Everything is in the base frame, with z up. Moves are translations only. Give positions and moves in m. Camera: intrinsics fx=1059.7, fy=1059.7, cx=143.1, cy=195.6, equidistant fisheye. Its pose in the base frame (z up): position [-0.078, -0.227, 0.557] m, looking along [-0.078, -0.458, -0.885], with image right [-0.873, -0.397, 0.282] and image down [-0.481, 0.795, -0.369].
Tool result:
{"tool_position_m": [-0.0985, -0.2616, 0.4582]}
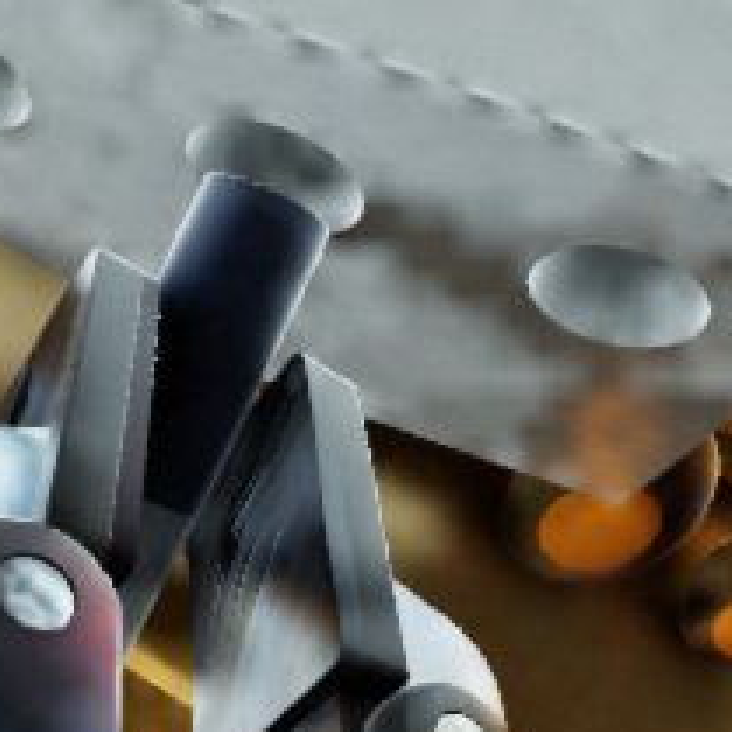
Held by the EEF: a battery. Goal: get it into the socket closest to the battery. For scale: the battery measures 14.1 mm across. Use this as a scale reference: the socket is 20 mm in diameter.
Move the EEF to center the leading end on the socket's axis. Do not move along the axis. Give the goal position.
[-0.0985, -0.2616, 0.4559]
